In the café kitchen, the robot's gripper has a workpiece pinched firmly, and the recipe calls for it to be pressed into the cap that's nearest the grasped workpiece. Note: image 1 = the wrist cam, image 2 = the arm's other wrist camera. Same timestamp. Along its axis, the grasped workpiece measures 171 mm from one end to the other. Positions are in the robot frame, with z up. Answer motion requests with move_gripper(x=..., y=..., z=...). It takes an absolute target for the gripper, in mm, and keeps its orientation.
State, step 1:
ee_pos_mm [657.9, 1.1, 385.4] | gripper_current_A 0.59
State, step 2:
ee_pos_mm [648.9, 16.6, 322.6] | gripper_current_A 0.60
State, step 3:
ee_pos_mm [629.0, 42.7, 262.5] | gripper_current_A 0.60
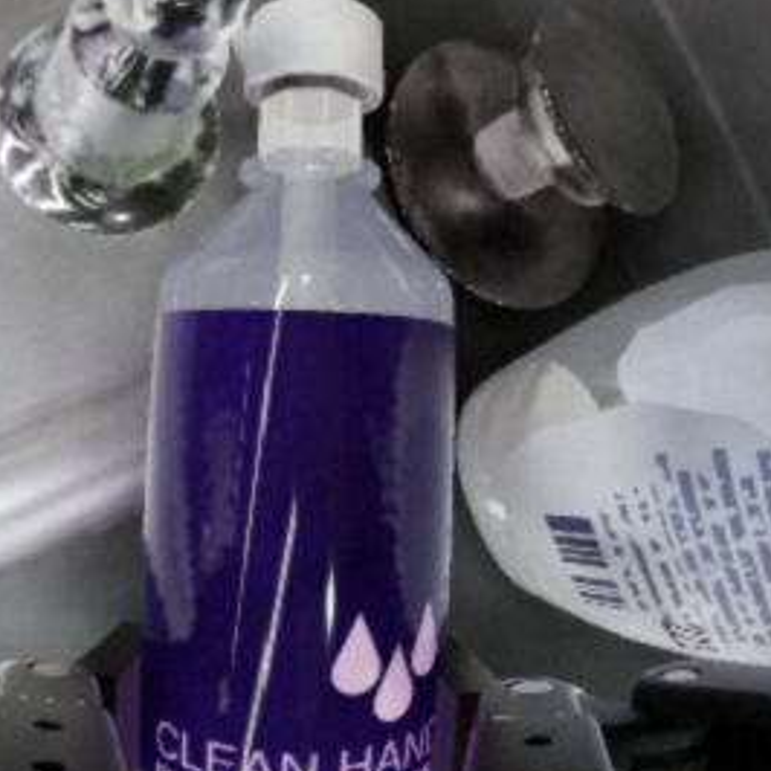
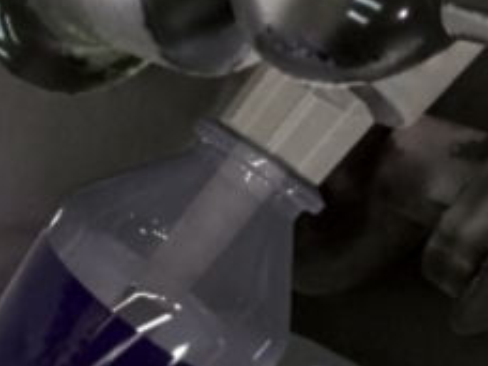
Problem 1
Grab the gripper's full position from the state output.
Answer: [629.0, 42.7, 262.5]

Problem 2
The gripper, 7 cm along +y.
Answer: move_gripper(x=629.0, y=112.7, z=262.5)
